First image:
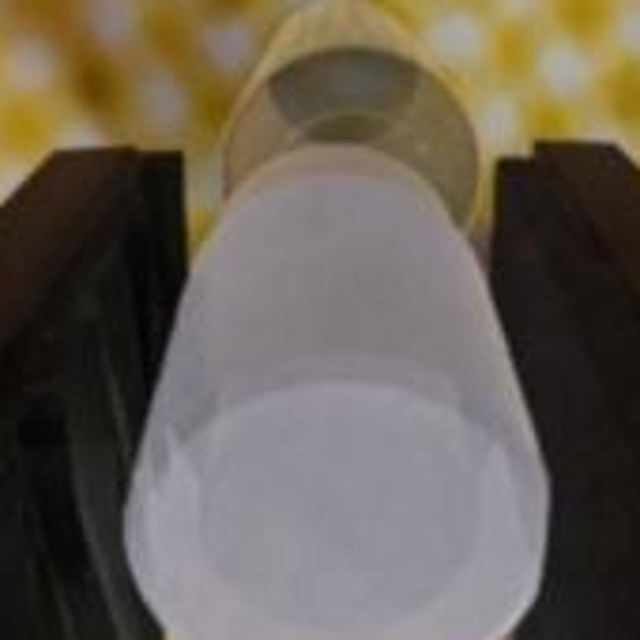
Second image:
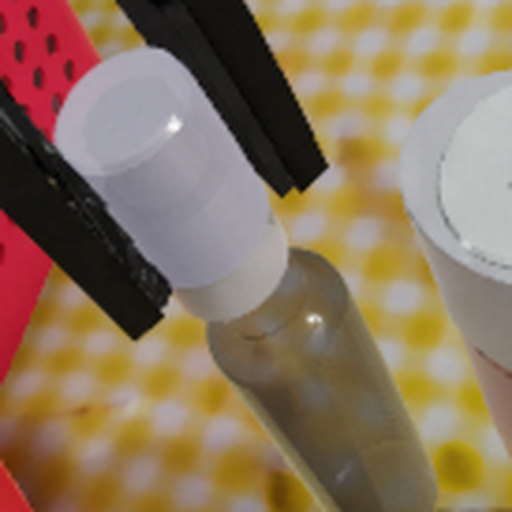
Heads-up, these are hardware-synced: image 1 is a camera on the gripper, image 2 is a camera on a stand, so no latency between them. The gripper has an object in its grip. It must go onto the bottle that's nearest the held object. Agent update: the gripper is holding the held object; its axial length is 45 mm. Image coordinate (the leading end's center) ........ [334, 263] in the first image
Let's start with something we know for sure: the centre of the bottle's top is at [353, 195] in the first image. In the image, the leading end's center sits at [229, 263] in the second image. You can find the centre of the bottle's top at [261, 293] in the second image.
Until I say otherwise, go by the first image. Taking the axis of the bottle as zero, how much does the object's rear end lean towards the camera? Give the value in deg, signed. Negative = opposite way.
-2
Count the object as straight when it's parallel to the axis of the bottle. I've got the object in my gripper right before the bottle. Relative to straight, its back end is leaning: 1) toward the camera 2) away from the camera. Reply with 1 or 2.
2
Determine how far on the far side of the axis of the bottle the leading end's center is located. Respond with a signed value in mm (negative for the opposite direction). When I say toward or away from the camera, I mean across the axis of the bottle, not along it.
2.5
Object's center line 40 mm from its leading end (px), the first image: [339, 508]
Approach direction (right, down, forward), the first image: [-0.02, -0.43, 0.90]
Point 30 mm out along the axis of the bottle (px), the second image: [198, 199]
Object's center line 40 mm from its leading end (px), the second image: [132, 125]
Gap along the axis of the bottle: 15.3 mm
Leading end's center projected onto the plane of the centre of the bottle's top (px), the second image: [259, 308]
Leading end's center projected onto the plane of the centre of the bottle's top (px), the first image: [334, 218]
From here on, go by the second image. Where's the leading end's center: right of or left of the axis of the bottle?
Left
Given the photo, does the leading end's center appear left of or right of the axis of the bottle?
Left
